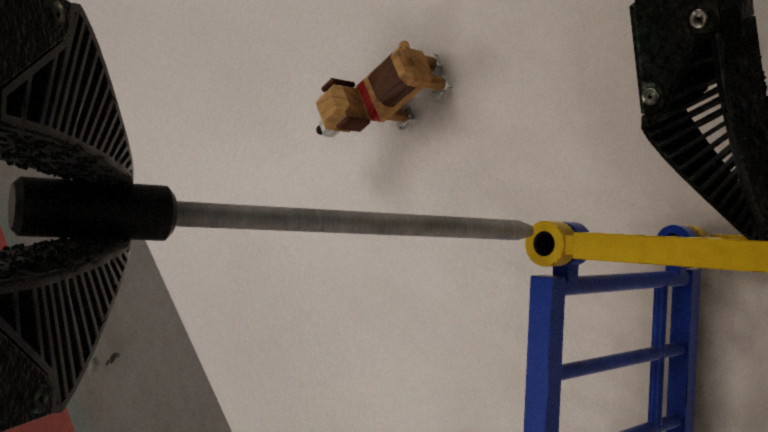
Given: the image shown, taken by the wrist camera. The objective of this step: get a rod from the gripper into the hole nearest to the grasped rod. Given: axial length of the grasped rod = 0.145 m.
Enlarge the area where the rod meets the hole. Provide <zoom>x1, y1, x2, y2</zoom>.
<zoom>440, 160, 580, 300</zoom>
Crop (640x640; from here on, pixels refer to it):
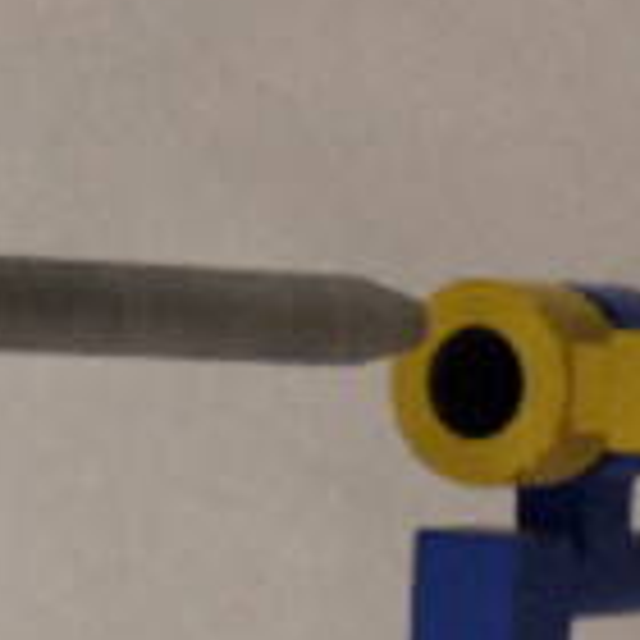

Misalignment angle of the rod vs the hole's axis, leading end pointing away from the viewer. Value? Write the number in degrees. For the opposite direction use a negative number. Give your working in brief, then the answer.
If it were straight, the rod would be seen about 34° from end-on
It's seen about 50° from end-on
Its rear end leans 50 - 34 = 16° away from the viewer, so its leading end points toward the viewer
Answer: -16

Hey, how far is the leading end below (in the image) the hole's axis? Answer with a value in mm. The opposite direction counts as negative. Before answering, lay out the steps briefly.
Leading end at [411, 323], hole at [474, 382]
Gap along the axis ≈ 7.6 mm
Pushed straight in, it lands at [474, 324]
Its miss has a component of 58.1 px toward the top of the picture
Scale that way ≈ 14.95 px/mm
Offset = 58.1 / 14.95 = 3.9 mm
Answer: -3.9

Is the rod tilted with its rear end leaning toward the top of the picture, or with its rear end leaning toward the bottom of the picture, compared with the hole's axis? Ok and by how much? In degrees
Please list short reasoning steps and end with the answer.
Leading end at [411, 323]
30 mm back along its center line: [37, 305]
If it were straight, that would be at [132, 319]
The difference has a component of 14.7 px toward the top of the picture
At about 16.4 px/mm, that's 14.7 / 16.4 = 0.9 mm
Its rear end leans asin(0.9 / 30) = 2° that way, so its leading end points toward the bottom of the picture
Answer: Up, 2°
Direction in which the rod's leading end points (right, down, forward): [0.86, 0.05, 0.52]
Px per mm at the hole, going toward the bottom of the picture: 15.0
